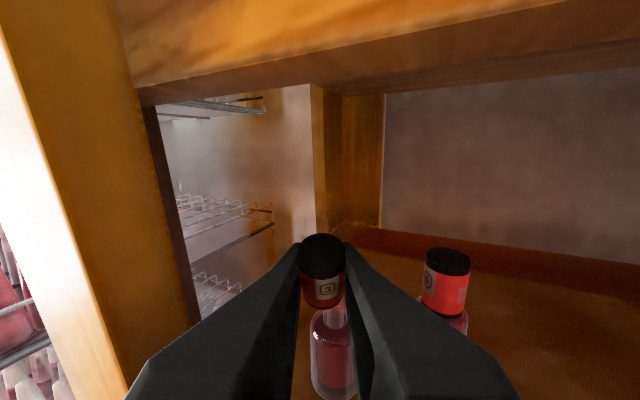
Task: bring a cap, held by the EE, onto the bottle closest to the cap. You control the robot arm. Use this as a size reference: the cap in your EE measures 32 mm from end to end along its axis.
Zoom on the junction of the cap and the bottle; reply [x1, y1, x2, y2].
[260, 210, 400, 350]
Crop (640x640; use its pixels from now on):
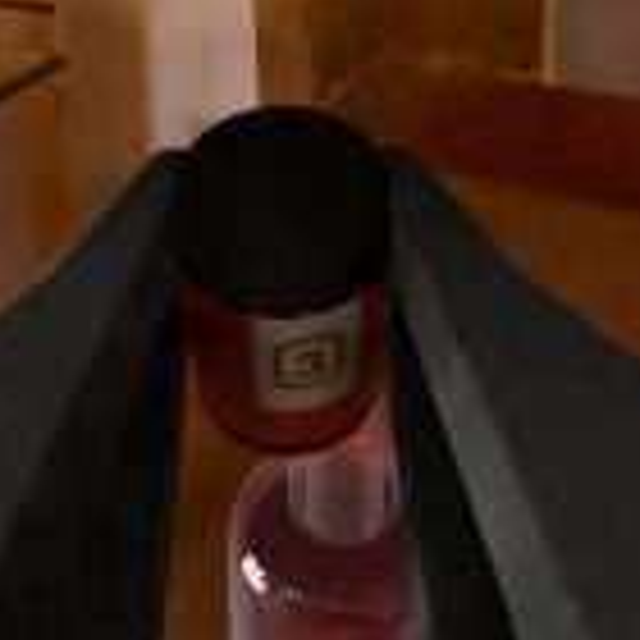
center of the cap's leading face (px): [287, 363]
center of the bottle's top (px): [342, 420]
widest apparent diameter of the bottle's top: 113 px
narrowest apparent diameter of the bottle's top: 77 px
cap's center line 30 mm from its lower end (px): [283, 196]
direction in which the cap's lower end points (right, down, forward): [0.02, 0.78, 0.63]
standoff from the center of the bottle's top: 8.1 mm
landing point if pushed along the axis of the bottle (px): [289, 422]
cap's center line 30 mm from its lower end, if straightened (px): [280, 122]

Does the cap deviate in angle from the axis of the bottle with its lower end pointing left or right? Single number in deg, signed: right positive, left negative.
-1

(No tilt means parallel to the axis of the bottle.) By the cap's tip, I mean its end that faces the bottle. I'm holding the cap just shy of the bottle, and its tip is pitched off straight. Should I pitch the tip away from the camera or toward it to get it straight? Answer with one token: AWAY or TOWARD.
TOWARD

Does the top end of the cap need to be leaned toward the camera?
No
